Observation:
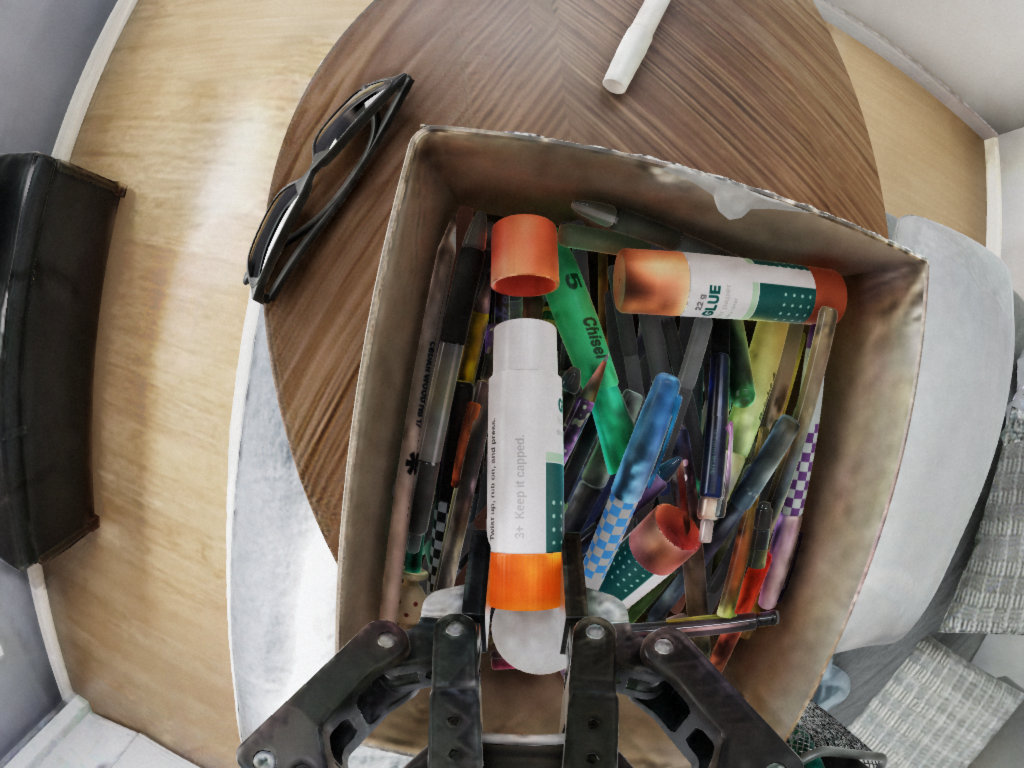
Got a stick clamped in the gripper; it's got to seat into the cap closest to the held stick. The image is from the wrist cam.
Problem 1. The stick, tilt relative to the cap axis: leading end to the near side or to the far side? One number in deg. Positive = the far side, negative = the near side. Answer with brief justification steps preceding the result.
If it were straight, the stick would be seen about 76° from end-on
It's seen about 67° from end-on
Its back end leans 76 - 67 = 9° to the near side, so its leading end points to the far side
Answer: 9
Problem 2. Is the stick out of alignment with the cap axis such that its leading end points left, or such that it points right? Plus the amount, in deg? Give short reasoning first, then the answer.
Leading end at (525, 331)
50 mm back along its center line: (525, 465)
If it were straight, that would be at (526, 466)
The difference has a component of 0.9 px left
At about 2.83 px/mm, that's 0.9 / 2.83 = 0.3 mm
Its back end leans asin(0.3 / 50) = 0° that way
Answer: 0°
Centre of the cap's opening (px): (525, 286)
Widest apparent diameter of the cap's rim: 62 px
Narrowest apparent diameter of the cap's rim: 21 px
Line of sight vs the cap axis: 70°
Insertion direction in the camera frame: [-0.01, -0.99, 0.14]
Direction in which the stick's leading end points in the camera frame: [0.00, -0.96, 0.28]
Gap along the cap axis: 17.9 mm
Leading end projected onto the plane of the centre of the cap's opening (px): (524, 286)
